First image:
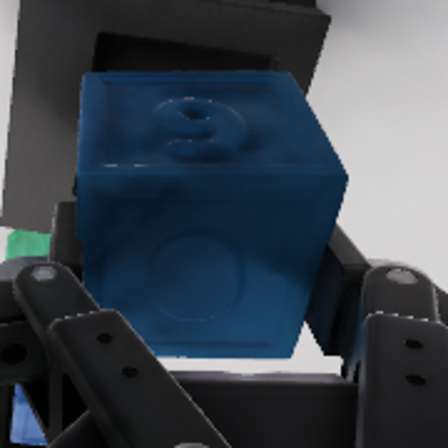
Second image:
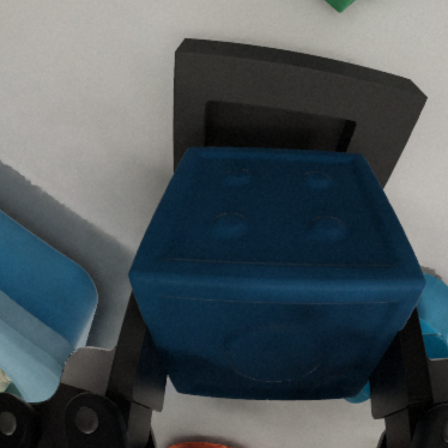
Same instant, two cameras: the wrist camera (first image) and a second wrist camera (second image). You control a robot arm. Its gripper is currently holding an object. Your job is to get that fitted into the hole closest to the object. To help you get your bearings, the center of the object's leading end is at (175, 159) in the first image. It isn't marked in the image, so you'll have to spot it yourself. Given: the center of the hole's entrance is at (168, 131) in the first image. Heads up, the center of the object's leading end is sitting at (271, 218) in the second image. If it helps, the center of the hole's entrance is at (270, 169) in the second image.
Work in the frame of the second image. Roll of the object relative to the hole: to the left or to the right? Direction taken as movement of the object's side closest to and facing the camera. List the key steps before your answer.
Across its leading end, its midline runs from (193, 215) to (349, 221)
Matched to the hole, that would run from (192, 207) to (347, 229)
So it's rolled about 8° to the left
Final answer: left

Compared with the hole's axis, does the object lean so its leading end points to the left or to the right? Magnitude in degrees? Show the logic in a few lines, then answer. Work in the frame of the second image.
Leading end at (271, 218)
50 mm back along its center line: (271, 348)
If it were straight, that would be at (279, 361)
The difference has a component of 6.7 px to the left
At about 4.1 px/mm, that's 6.7 / 4.1 = 1.6 mm
Its rear end leans asin(1.6 / 50) = 2° that way, so its leading end points to the right
Final answer: 2° right

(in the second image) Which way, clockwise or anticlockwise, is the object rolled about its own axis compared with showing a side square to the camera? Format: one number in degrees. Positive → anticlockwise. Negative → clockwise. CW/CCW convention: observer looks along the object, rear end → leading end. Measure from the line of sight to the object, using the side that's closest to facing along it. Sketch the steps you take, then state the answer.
Across its leading end, its midline runs from (193, 215) to (349, 221)
Square to the camera, that would run from (193, 218) to (350, 218)
So it's rolled about 3° clockwise
Final answer: -3

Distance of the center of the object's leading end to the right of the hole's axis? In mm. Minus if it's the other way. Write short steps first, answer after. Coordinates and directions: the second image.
Leading end at (271, 218), hole at (270, 169)
Gap along the axis ≈ 27.0 mm
Pushed straight in, it lands at (269, 170)
Its miss has a component of 1.4 px to the left
Scale that way ≈ 2.47 px/mm
Offset = 1.4 / 2.47 = 0.6 mm
Final answer: -0.6

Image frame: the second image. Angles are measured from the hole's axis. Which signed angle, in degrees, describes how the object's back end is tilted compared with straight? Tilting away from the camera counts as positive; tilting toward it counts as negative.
-10°

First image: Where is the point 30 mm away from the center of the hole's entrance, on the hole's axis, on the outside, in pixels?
(174, 164)

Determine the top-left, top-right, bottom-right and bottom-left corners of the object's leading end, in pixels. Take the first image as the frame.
(81, 69), (292, 68), (254, 236), (80, 234)

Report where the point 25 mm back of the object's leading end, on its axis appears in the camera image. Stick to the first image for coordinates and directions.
(184, 207)

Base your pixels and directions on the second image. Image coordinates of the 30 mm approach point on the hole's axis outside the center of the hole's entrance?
(273, 224)

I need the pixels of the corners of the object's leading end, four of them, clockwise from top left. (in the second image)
(185, 144), (364, 151), (336, 274), (200, 269)

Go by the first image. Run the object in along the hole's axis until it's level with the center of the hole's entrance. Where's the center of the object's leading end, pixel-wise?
(170, 131)

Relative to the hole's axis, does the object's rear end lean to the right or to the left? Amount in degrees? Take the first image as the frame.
0°

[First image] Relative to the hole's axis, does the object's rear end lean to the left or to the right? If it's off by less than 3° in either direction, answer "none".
none

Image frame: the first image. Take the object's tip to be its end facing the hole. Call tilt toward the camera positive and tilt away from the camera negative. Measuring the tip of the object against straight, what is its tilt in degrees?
+10°

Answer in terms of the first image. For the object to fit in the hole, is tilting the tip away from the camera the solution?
Yes

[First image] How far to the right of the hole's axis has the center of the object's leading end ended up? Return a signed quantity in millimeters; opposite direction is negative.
0.6

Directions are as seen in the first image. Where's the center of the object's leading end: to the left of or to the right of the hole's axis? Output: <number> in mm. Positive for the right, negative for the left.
0.6
